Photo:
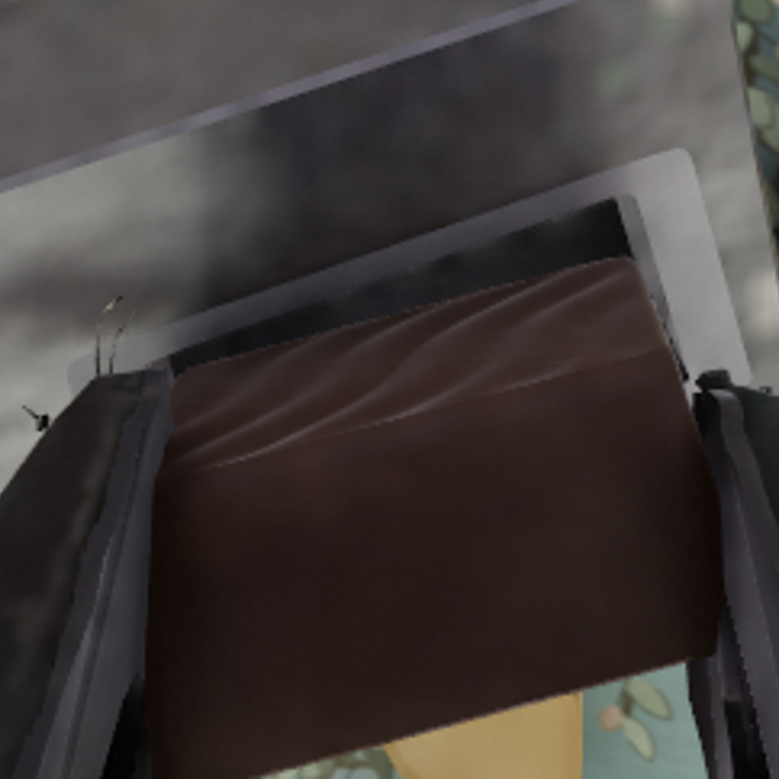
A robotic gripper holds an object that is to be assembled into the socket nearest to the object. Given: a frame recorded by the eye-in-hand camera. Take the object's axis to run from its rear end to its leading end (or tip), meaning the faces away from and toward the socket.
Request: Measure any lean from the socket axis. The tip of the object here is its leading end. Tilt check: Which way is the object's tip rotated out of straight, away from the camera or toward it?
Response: The tip is rotated 28.9° away from the camera.
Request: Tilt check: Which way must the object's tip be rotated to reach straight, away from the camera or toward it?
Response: The tip must be rotated 28.9° toward the camera.
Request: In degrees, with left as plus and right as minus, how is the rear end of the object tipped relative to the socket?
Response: +6.4°
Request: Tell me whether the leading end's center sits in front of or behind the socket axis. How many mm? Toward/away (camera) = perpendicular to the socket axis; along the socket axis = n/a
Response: 2 mm in front
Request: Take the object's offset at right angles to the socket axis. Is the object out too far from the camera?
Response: No
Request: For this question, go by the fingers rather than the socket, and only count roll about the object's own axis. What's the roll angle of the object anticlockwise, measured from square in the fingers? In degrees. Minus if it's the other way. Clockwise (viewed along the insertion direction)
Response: 15.5
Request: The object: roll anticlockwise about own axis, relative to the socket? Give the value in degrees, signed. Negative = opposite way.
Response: -1.7
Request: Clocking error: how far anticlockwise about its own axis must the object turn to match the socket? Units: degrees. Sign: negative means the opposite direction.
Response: 1.7
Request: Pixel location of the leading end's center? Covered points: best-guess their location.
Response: [431, 417]
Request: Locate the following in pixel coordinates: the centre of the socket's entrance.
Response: [421, 376]
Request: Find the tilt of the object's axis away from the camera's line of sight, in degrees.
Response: 20.7
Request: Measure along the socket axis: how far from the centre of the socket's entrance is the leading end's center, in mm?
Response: 5 mm
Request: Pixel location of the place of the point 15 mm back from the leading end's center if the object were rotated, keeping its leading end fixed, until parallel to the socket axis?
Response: [486, 627]
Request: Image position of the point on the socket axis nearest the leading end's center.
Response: [437, 437]
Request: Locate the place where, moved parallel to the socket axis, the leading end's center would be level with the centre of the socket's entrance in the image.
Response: [416, 357]
